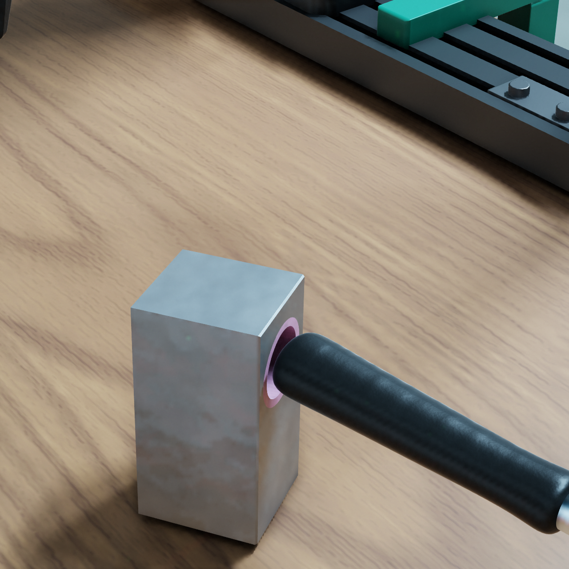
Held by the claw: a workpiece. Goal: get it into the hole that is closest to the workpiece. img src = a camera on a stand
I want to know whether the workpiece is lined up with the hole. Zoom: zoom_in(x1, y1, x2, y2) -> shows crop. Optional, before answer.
zoom_in(249, 249, 569, 569)
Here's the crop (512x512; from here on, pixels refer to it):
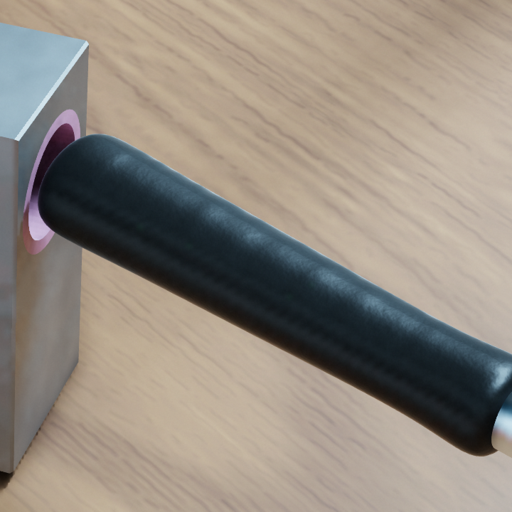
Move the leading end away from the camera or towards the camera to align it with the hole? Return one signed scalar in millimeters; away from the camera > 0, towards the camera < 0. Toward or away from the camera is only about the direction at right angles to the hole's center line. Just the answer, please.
4.4
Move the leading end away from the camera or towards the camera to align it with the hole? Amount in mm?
4.4 mm away
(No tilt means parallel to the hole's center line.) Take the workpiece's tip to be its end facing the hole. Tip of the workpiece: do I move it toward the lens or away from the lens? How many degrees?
Toward the lens, 18°
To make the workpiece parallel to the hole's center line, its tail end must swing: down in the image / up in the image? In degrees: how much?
13° up
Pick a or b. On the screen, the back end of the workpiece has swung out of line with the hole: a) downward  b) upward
a
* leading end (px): [66, 174]
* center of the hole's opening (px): [52, 181]
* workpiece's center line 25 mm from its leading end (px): [186, 239]
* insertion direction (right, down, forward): [-0.94, -0.20, 0.29]
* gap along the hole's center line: 3.4 mm
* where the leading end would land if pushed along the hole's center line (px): [47, 169]
